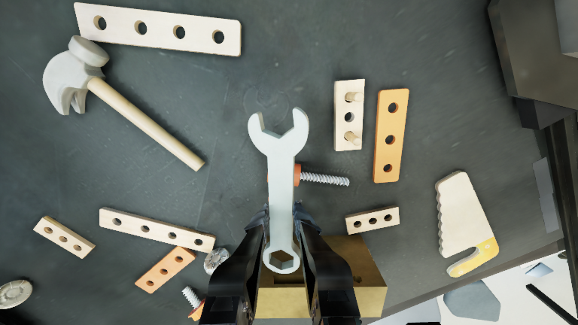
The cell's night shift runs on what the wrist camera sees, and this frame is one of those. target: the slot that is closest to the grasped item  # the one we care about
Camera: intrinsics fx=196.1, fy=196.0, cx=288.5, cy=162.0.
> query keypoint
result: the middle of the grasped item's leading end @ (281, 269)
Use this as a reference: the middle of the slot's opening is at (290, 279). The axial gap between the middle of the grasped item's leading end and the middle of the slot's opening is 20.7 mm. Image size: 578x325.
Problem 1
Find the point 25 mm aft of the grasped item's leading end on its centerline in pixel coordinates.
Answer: (281, 251)
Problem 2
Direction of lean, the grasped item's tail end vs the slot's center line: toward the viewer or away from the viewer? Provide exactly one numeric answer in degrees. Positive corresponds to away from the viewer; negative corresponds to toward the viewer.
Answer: -3
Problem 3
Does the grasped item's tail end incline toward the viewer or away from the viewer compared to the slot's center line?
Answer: Toward
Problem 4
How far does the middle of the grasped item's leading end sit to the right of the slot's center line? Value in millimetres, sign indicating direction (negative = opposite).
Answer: -9.0
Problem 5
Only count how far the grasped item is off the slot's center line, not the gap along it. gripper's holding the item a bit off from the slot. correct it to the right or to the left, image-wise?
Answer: to the right
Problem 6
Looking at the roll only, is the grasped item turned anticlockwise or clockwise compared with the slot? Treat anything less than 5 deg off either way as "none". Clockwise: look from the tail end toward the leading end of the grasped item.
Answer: Clockwise
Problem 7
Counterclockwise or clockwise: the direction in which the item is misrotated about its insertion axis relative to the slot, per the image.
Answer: clockwise
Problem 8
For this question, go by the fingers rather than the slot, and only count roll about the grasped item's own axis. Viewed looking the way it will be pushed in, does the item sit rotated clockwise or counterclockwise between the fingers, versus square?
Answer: clockwise
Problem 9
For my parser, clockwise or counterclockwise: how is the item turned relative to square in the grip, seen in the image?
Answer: clockwise
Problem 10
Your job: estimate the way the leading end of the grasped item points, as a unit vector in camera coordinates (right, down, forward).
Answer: [-0.01, 0.92, 0.39]
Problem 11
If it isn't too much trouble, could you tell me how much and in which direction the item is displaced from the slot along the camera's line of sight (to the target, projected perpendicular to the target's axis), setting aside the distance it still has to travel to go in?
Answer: 5.1 mm toward the camera
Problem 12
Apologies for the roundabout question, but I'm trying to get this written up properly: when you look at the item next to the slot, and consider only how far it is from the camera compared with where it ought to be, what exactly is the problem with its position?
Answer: It's too close to the camera
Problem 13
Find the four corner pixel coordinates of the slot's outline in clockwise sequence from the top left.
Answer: (273, 275), (307, 275), (308, 283), (272, 284)
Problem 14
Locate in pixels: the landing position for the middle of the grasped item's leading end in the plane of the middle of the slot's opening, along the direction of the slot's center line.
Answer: (282, 284)
